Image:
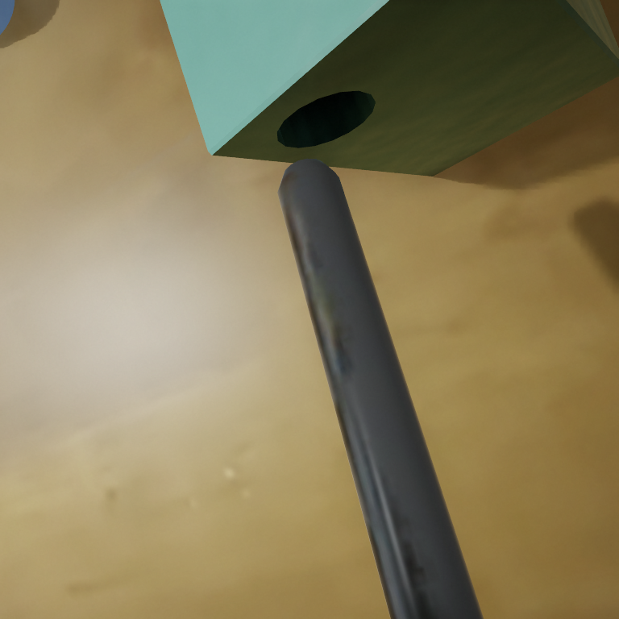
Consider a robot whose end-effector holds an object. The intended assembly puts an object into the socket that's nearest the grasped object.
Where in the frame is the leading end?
x=304, y=173

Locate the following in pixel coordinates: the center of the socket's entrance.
x=326, y=121

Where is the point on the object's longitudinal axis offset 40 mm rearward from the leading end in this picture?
x=416, y=551

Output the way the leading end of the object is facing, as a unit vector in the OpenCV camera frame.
[-0.24, -0.90, 0.35]

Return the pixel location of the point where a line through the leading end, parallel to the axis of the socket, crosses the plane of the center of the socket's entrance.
x=285, y=118

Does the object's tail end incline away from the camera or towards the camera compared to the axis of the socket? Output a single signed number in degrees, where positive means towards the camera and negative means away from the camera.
+16.4

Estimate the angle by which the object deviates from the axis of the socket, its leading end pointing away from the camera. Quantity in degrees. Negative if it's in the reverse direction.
+16.4

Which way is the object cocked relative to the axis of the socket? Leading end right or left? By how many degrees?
right, 1.0°

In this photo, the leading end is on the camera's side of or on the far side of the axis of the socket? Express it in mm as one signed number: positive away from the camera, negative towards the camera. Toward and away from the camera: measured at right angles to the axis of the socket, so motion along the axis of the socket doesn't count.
-4.7
